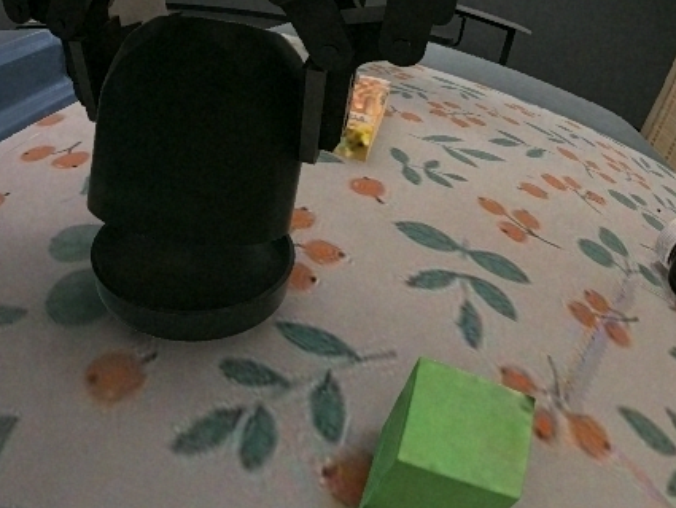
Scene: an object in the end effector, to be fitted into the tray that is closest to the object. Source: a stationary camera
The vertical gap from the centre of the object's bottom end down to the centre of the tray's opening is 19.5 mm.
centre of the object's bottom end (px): [189, 207]
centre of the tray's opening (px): [193, 243]
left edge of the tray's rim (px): [96, 244]
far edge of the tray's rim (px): [193, 194]
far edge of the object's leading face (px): [188, 183]
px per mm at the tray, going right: 2.5
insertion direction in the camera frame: [-0.12, 0.71, 0.70]
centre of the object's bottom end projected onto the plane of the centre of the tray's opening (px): [189, 249]
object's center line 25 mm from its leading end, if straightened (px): [191, 147]
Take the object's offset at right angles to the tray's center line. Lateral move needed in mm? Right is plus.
2 mm
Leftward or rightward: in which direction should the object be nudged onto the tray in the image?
Rightward
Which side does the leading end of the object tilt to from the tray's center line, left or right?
left
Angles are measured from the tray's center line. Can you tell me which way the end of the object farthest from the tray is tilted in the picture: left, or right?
Right
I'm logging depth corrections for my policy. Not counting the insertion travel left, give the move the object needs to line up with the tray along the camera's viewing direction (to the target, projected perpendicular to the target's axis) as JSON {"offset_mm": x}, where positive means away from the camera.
{"offset_mm": 4}
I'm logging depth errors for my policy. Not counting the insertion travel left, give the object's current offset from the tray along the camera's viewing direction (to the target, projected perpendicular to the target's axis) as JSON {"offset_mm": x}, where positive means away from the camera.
{"offset_mm": -4}
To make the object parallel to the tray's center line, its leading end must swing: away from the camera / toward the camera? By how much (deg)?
15° away
